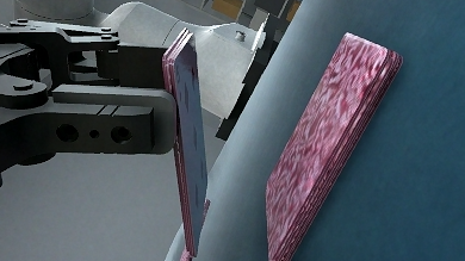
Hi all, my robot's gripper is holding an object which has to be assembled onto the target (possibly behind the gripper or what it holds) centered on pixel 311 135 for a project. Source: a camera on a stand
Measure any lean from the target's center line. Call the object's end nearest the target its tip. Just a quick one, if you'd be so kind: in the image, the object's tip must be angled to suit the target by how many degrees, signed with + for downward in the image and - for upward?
+26.1°
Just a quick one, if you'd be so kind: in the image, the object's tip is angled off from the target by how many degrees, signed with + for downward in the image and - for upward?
-26.1°
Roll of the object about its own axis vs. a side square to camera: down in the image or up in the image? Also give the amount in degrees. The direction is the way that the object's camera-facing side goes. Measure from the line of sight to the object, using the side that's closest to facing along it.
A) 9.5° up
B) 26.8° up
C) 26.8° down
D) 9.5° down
C
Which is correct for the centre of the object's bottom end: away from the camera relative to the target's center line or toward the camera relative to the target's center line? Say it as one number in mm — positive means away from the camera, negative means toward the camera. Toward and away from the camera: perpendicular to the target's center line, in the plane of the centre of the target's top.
+24.4
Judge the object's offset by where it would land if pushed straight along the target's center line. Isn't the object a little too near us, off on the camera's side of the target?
No
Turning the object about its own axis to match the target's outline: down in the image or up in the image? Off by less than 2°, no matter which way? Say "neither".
Up
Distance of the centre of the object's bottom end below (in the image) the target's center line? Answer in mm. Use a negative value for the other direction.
+20.1
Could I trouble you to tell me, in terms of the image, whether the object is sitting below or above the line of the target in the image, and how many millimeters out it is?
Below, 20.1 mm
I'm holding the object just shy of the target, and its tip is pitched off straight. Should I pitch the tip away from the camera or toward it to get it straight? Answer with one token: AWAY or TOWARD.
AWAY
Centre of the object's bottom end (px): (195, 137)
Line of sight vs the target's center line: 72.9°
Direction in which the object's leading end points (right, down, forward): [1.00, -0.04, 0.09]
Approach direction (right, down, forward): [0.90, 0.41, 0.15]
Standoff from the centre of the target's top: 43.2 mm
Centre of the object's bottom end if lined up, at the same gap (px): (215, 93)
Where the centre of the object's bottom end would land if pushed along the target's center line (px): (280, 172)
